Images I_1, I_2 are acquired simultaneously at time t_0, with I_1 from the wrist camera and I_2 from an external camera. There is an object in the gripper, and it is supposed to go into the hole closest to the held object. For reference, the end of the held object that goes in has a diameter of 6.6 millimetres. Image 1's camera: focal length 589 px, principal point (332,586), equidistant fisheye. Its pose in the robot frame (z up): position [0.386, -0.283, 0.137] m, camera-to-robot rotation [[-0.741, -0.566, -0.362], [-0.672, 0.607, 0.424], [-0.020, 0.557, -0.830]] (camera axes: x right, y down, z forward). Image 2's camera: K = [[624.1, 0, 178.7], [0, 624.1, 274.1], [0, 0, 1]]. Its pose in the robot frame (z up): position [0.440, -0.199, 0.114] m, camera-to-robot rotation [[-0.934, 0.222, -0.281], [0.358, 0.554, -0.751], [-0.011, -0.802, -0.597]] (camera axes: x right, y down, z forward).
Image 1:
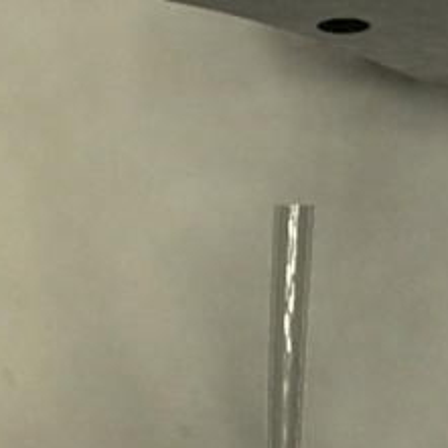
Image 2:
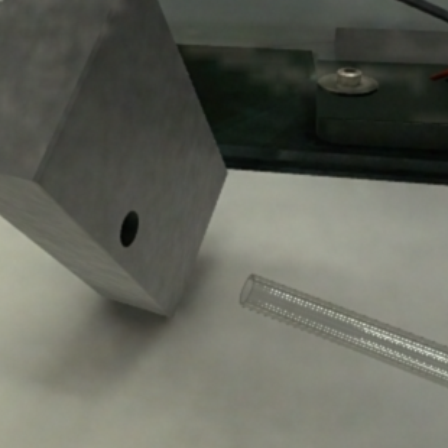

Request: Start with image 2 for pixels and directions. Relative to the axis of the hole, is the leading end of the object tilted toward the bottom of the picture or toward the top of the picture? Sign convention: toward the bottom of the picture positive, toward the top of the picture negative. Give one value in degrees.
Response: -5

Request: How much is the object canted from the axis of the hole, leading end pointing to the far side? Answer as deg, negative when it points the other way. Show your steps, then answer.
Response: If it were straight, the object would be seen about 76° from end-on
It's seen about 74° from end-on
Its rear end leans 76 - 74 = 2° to the near side, so its leading end points to the far side
Answer: 2

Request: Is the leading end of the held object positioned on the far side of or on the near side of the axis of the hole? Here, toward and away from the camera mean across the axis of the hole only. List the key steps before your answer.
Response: Image 2: leading end at (247,289), hole at (129,229)
Image 1: leading end at (294,204), hole at (343,26)
Let g be the gap along the axis, d the offset away from image 2's camera, and s the offset downward in image 2
s ≈ 5.7 mm
In image 2 it looks 24.4 mm out along the axis: 0.9 g + 0.44 d - 0.01 s = 24.4
In image 1 it looks -8.1 mm across the axis (right is positive): 0.79 d - 0.62 s = -8.1
Solving: g = 30.0 mm, d = -5.8 mm
Answer: near side
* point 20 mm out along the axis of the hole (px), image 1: (346,141)
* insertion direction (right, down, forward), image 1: [-0.02, -0.83, -0.56]
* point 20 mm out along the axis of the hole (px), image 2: (214,251)
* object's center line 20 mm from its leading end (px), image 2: (348,329)
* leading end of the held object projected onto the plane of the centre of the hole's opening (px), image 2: (110,252)
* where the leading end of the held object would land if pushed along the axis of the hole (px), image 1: (289,29)

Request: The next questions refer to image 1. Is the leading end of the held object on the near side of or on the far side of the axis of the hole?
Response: far side

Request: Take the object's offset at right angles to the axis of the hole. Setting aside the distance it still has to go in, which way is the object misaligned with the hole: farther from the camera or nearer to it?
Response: Farther
